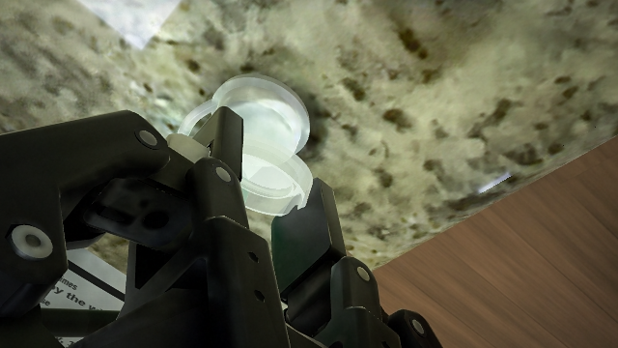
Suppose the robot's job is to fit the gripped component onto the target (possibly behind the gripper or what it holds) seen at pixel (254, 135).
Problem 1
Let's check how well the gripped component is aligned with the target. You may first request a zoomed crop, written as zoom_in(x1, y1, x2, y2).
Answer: zoom_in(160, 100, 360, 300)
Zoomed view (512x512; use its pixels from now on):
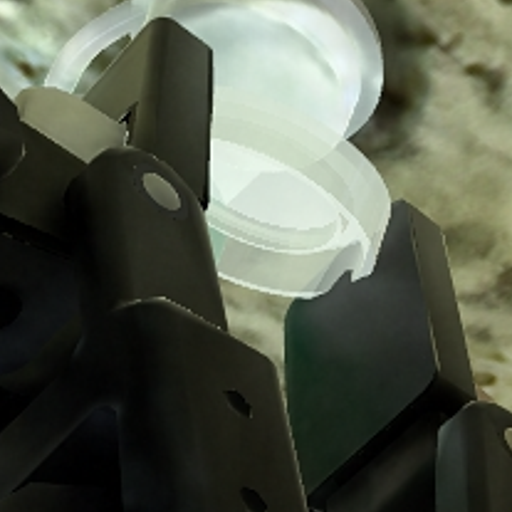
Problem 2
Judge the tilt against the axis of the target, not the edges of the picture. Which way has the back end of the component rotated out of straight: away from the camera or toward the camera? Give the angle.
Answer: Away from the camera, 18°
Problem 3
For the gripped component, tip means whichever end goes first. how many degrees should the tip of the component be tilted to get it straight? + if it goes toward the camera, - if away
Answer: -18°
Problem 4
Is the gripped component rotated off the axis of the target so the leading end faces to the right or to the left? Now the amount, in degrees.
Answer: 4° right
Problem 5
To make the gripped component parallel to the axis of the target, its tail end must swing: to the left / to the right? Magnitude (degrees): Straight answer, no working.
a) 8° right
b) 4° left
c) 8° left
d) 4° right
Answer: d
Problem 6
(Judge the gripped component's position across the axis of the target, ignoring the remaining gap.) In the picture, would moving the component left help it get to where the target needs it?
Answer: Yes
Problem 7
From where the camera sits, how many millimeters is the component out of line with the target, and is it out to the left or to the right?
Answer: 5.9 mm, to the right
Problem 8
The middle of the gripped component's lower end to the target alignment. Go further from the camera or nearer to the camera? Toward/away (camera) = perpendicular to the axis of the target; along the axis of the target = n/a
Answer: nearer
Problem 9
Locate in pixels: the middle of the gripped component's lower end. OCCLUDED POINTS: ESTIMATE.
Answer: [263, 169]
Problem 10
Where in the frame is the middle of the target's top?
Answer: [240, 90]
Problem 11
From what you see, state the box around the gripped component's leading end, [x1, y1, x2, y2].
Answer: [137, 83, 390, 245]
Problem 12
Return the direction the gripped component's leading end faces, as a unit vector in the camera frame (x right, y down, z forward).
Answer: [0.33, -0.80, 0.49]
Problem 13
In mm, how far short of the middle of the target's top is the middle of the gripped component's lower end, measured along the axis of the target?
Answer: 9.8 mm
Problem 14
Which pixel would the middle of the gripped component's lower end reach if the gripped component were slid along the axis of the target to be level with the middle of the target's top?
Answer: [282, 117]
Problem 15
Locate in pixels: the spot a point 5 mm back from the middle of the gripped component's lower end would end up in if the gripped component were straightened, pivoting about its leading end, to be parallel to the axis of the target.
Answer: [252, 198]
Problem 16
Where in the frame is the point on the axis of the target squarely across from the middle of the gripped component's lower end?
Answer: [218, 142]
